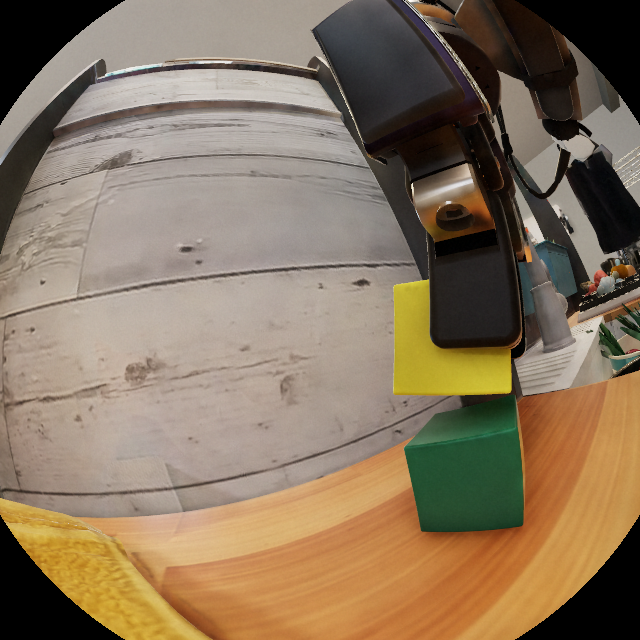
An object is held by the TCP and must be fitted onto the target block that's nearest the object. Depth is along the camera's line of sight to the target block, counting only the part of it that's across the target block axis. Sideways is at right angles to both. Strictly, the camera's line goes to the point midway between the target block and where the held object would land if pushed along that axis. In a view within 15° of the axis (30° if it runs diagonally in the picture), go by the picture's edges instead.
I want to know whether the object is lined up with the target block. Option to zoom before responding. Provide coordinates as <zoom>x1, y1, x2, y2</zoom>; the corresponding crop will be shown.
<zoom>350, 250, 590, 490</zoom>
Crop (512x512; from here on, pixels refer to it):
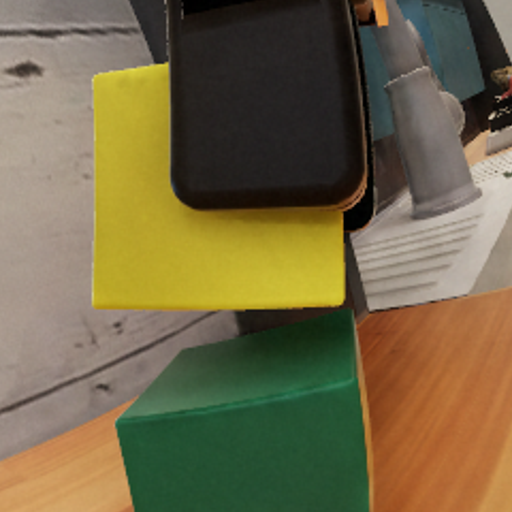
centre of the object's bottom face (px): (227, 306)
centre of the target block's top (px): (249, 361)
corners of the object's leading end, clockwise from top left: (89, 309), (149, 305), (326, 300), (345, 305)
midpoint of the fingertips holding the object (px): (305, 223)
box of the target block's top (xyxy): [110, 304, 358, 421]
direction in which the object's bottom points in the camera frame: [-0.06, 0.97, -0.25]
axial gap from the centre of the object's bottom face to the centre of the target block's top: 8 mm
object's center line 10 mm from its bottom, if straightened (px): (208, 235)
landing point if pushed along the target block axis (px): (239, 361)

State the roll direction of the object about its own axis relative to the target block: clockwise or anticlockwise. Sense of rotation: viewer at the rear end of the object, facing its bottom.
anticlockwise

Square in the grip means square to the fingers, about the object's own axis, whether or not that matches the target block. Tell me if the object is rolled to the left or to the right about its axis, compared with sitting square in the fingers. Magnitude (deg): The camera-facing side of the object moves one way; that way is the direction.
11° right

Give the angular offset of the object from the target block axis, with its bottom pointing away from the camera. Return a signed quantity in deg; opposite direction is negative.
-10

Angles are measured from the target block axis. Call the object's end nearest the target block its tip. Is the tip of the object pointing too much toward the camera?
Yes

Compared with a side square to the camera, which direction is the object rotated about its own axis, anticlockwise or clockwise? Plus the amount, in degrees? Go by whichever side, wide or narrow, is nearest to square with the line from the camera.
6° clockwise

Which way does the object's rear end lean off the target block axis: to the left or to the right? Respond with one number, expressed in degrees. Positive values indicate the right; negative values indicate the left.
+15

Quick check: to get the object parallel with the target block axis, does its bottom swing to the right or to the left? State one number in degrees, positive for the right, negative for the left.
+15
